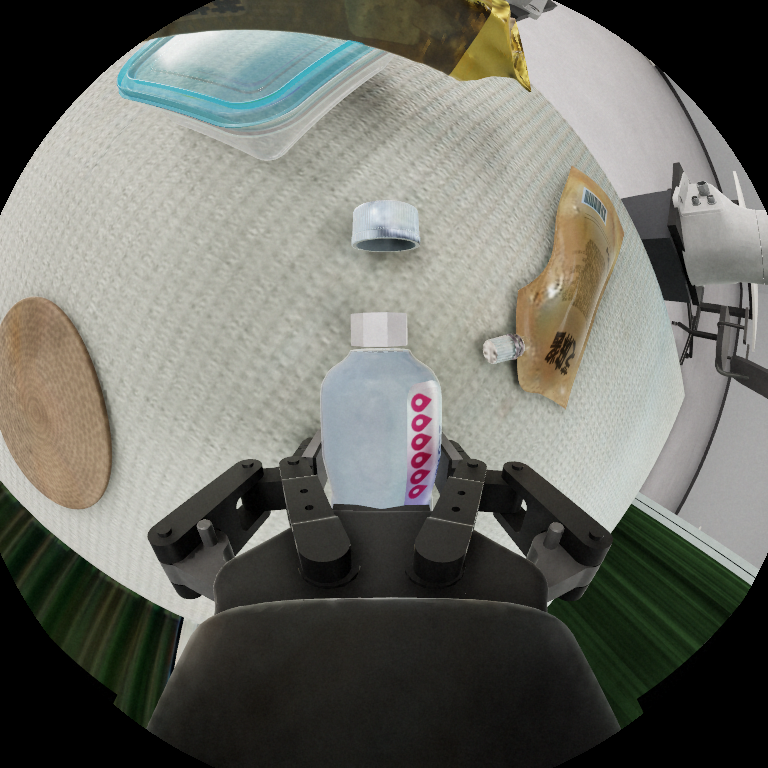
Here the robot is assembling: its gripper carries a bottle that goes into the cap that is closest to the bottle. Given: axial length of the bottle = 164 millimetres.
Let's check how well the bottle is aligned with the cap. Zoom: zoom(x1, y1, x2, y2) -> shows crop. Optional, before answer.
zoom(160, 90, 530, 460)
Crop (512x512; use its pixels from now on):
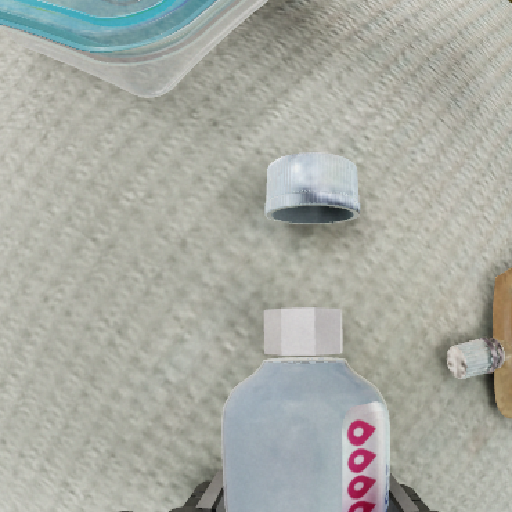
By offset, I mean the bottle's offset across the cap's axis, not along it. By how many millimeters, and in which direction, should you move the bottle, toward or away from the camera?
4 mm away from the camera
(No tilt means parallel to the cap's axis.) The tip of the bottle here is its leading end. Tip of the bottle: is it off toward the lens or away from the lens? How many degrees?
Away from the lens, 3°
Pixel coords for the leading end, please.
(303, 309)
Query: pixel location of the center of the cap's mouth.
(312, 214)
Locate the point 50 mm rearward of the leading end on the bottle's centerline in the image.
(304, 461)
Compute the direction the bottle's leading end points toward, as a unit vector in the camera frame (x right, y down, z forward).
[0.00, -0.98, -0.20]
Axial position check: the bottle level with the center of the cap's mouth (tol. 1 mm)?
No
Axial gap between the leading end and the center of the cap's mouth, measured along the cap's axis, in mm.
31 mm
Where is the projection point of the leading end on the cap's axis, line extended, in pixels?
(312, 309)
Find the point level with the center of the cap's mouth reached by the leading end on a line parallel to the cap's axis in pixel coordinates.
(303, 212)
